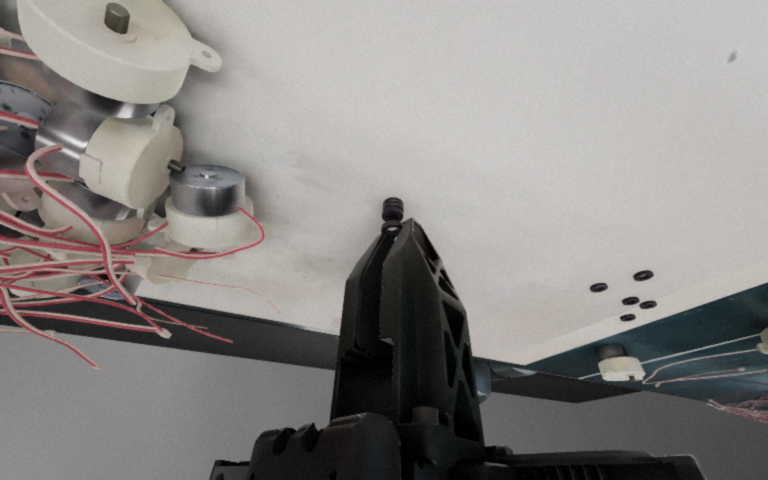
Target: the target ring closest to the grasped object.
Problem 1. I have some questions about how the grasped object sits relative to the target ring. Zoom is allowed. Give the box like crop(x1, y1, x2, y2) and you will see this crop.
crop(350, 170, 450, 270)
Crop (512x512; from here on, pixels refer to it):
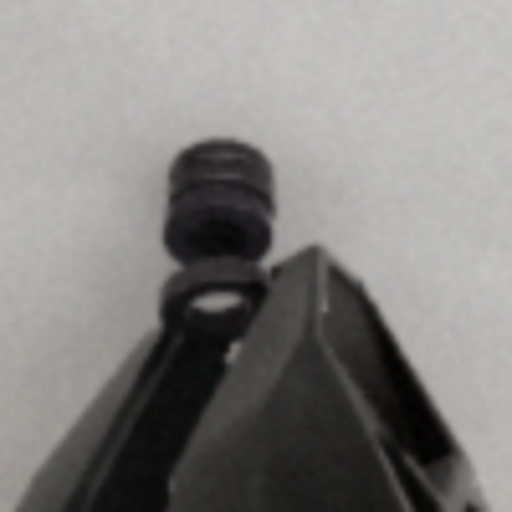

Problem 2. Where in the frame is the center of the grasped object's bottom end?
[216, 291]

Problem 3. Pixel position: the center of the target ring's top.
[217, 240]

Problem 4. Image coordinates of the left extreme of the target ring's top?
[161, 239]

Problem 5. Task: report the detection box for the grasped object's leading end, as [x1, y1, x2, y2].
[157, 255, 275, 326]

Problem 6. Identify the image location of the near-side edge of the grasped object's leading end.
[217, 255]

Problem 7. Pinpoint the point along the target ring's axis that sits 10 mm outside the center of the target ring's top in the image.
[216, 331]

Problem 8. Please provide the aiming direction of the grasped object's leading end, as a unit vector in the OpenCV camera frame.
[-0.08, -0.83, 0.55]

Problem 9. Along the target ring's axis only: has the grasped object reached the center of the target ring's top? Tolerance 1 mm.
no

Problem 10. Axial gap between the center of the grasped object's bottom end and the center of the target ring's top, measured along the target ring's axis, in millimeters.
9.5 mm

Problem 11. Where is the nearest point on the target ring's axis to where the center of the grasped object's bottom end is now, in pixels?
[216, 327]

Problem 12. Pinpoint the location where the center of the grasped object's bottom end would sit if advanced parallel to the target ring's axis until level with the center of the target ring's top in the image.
[217, 204]

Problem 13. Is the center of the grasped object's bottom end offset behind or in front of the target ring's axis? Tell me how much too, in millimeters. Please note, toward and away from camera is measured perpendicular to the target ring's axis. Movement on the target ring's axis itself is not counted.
in front, 4.5 mm

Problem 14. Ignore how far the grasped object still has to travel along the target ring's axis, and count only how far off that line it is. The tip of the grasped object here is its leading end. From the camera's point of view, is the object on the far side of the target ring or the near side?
The near side
